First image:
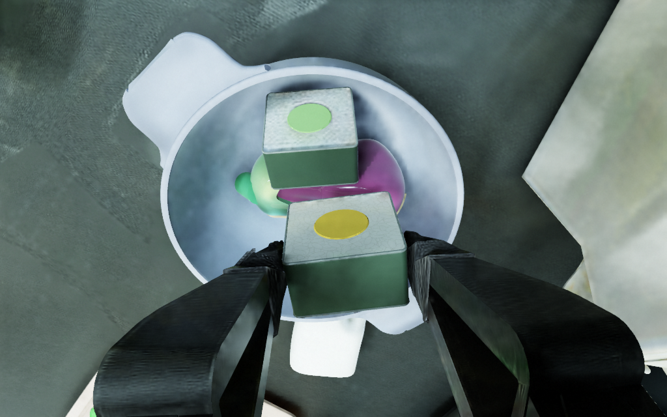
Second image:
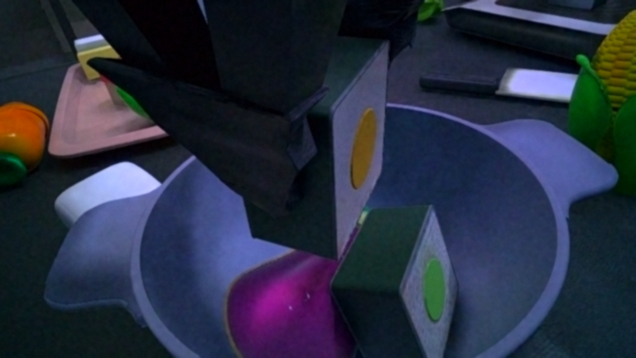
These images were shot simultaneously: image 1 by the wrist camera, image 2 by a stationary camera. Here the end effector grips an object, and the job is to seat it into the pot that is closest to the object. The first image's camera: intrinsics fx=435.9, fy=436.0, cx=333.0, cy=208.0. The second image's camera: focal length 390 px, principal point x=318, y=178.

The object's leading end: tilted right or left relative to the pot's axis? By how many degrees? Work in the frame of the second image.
2.5° left
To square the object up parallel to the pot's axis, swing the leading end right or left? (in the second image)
right
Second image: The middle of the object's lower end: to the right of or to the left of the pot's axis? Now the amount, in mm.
4.1 mm left
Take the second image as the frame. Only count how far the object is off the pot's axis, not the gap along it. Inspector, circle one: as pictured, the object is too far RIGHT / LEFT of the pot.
Left
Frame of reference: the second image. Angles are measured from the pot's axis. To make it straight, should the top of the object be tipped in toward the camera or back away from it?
It should be tipped 1.7 degrees back away from the camera.
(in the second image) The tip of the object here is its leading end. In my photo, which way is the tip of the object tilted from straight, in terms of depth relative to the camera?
Away from the camera
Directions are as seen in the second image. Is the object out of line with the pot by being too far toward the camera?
Yes
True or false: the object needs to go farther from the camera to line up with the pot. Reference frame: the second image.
True
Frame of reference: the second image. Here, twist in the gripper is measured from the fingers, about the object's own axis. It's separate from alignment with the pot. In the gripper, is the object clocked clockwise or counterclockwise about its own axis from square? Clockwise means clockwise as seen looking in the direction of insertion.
counterclockwise
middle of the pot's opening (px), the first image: x=315, y=217
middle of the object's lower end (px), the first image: x=341, y=221
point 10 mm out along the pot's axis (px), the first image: x=315, y=232
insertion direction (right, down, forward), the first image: [-0.03, -0.54, 0.84]
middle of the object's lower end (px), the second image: x=323, y=202
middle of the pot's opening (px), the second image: x=337, y=194
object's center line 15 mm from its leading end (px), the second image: x=320, y=155
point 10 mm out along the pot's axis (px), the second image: x=335, y=166
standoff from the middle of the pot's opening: 5.1 mm
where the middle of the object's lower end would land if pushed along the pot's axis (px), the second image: x=325, y=217
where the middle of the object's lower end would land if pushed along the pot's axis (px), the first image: x=341, y=213
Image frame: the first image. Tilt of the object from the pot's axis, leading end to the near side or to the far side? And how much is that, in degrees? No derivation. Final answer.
3.1° to the far side
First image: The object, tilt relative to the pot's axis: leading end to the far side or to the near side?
far side
